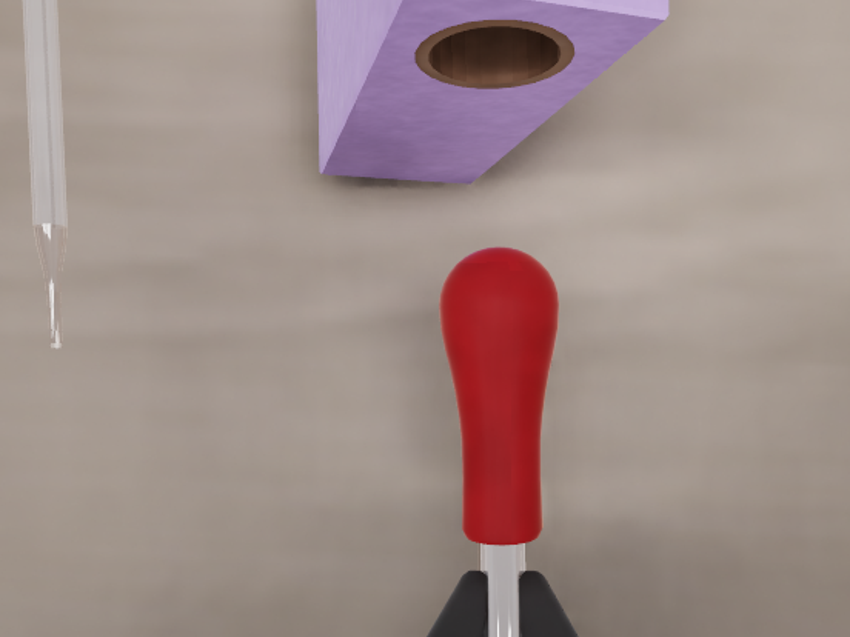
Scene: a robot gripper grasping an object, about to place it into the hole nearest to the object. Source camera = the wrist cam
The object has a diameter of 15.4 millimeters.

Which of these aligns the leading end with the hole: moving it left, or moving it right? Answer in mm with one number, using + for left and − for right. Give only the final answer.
-0.1
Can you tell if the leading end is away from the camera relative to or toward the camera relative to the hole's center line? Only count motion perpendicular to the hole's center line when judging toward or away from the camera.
away
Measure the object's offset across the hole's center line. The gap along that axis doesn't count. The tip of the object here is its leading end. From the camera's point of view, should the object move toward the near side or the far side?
Toward the near side.
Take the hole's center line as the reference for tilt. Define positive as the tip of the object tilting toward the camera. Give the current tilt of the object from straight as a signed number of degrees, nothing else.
7
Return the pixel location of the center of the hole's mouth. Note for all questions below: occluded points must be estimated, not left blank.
[494, 57]
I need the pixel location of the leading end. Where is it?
[497, 246]
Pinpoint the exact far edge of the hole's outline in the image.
[495, 84]
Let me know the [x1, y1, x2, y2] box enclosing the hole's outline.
[428, 26, 561, 83]
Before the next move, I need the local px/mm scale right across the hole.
8.2
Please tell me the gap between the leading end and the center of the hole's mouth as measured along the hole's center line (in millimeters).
22.3 mm
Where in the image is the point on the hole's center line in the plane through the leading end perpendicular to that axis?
[498, 239]
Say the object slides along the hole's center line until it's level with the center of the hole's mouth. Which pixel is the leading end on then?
[493, 73]
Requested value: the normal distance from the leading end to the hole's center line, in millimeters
4.7 mm
